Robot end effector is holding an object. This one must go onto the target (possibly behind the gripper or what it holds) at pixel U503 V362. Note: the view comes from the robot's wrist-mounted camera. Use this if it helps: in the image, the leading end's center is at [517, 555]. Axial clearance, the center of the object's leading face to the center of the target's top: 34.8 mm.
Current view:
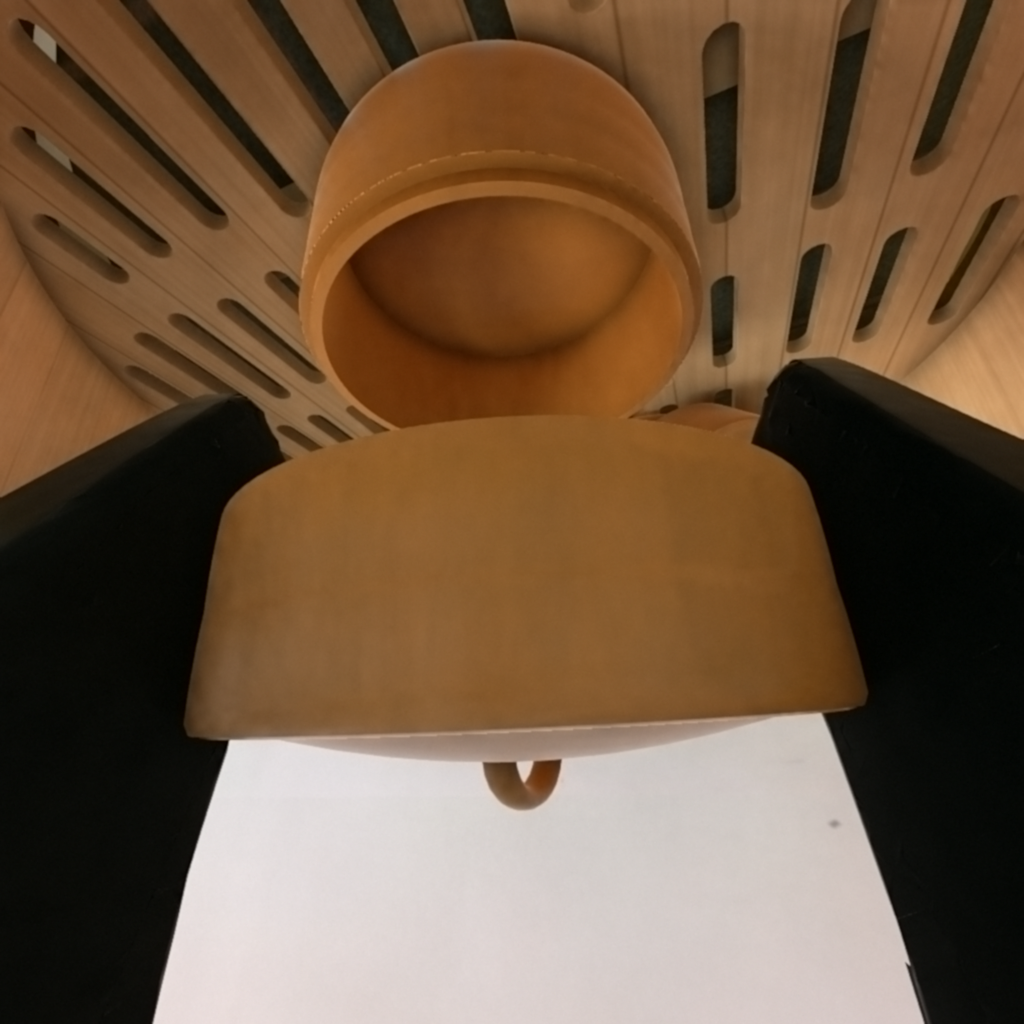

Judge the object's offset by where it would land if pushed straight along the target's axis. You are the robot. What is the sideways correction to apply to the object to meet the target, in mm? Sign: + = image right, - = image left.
-0.8 mm
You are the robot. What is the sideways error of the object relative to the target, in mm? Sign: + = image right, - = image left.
+0.8 mm
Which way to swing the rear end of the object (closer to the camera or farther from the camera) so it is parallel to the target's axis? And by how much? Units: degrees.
closer, 2°
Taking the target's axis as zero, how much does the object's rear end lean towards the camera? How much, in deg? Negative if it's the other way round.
-2
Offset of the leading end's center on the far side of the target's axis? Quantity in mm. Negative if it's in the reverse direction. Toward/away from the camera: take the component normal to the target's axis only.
-7.5
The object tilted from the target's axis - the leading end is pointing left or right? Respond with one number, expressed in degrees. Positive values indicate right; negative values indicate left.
0
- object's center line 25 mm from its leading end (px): [528, 794]
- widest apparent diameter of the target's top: 383 px
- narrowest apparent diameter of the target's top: 271 px
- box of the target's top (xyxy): [310, 181, 691, 453]
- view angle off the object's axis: 74°
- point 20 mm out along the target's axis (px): [507, 473]
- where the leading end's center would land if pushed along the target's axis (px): [507, 328]
